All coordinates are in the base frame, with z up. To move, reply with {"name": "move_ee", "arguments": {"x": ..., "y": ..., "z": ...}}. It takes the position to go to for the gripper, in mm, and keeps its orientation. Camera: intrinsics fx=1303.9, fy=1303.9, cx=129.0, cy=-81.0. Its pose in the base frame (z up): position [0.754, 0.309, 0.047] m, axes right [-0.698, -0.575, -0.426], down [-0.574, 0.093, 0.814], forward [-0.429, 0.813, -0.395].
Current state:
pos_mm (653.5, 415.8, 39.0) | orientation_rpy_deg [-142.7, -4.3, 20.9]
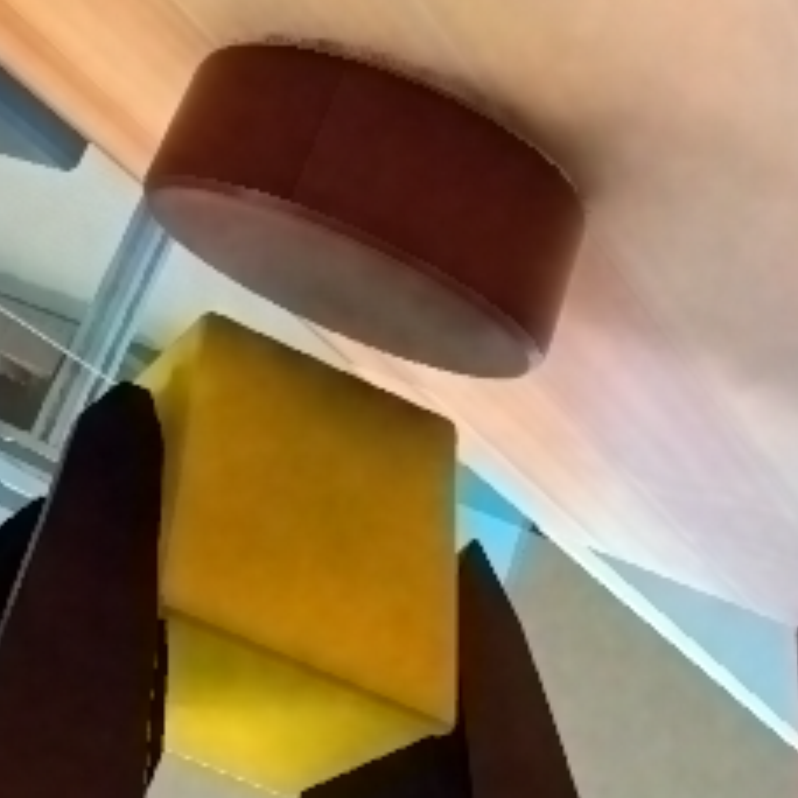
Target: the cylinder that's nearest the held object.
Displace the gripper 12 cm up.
{"name": "move_ee", "arguments": {"x": 653.5, "y": 415.8, "z": 159.0}}
